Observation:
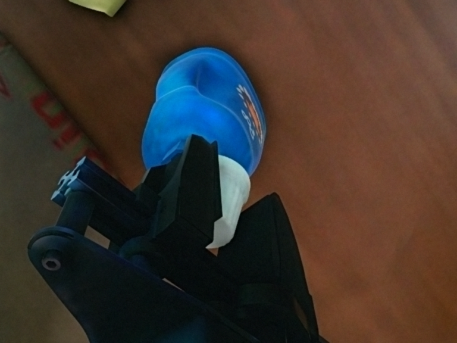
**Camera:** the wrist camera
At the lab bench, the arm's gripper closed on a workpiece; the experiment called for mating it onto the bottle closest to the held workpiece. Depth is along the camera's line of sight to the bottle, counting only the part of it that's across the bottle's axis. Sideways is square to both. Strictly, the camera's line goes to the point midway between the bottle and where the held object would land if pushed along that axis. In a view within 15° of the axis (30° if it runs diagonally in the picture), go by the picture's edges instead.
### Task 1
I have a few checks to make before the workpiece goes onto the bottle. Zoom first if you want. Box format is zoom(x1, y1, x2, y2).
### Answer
zoom(130, 60, 310, 240)
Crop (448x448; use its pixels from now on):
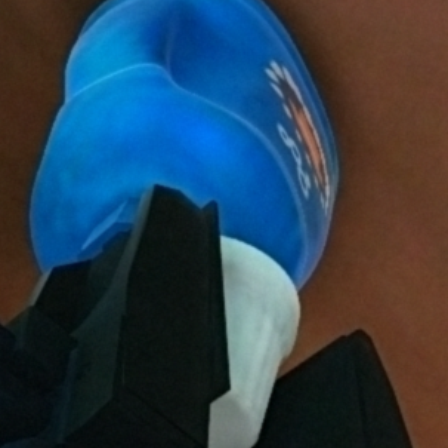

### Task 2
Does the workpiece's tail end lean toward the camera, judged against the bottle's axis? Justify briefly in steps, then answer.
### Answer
If it were straight, the workpiece would be seen about 22° from end-on
It's seen about 46° from end-on
Its tail end leans 46 - 22 = 24° away from the camera, so its leading end points toward the camera
=> no

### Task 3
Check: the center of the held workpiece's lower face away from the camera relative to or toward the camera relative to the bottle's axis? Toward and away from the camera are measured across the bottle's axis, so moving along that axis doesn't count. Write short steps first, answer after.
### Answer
Leading end at (212, 296), bottle at (140, 284)
Gap along the axis ≈ 5.7 mm
Pushed straight on, it lands at (216, 283)
Its miss has a component of 28.4 px toward the camera
Scale that way ≈ 6.22 px/mm
Offset = 28.4 / 6.22 = 4.6 mm
=> toward

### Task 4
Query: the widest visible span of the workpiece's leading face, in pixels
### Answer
179 px

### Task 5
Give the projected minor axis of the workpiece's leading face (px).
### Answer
124 px

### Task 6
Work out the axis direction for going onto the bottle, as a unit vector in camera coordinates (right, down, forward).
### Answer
[0.08, -0.34, 0.94]

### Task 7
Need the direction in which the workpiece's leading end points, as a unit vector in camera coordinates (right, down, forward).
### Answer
[0.15, -0.69, 0.71]

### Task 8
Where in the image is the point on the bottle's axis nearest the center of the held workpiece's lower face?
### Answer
(134, 298)

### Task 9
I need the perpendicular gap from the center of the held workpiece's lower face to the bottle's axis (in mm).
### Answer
11.5 mm
